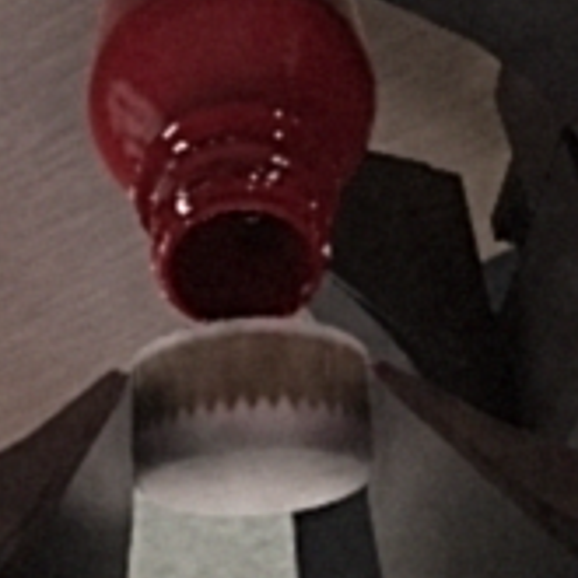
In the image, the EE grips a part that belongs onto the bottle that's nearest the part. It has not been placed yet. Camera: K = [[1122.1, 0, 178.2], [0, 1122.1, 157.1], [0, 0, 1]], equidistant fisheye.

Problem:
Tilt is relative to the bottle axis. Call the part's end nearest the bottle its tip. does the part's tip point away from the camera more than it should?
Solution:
no
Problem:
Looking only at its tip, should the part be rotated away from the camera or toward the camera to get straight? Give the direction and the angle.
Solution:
Away from the camera, 24°
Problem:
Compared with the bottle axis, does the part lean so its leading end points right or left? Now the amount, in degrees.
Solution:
0°
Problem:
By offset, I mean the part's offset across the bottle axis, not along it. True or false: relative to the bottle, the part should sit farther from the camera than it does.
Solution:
True
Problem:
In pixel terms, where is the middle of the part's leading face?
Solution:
[248, 369]
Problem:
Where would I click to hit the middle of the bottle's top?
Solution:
[242, 269]
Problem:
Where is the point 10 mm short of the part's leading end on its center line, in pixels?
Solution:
[252, 444]
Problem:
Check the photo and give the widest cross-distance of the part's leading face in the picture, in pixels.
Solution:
243 px
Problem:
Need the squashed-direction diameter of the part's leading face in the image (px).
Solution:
94 px
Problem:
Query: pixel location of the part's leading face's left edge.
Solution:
[127, 376]
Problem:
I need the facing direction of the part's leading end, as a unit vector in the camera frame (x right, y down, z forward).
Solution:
[-0.03, -0.83, 0.56]
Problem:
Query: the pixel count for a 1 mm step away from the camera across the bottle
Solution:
5.4
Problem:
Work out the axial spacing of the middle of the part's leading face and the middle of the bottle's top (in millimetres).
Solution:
27.3 mm
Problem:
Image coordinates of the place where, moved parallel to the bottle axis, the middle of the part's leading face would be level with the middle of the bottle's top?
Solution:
[240, 241]
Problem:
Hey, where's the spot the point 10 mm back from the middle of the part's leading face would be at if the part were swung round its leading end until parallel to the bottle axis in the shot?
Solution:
[251, 426]
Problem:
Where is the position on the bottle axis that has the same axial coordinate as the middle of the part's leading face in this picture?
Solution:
[249, 399]
